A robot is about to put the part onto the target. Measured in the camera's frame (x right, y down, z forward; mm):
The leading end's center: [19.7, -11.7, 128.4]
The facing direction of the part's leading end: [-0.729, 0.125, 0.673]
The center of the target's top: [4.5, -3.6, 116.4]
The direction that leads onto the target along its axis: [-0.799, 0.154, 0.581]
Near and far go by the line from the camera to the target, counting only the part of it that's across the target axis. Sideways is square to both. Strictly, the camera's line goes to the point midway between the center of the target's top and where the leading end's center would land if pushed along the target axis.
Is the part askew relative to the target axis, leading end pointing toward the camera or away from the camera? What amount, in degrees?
Away, 7°
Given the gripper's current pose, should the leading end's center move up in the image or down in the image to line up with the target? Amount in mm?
Down, 4.1 mm
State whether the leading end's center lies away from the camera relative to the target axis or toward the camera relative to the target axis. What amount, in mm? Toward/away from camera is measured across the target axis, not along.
Away, 19.6 mm
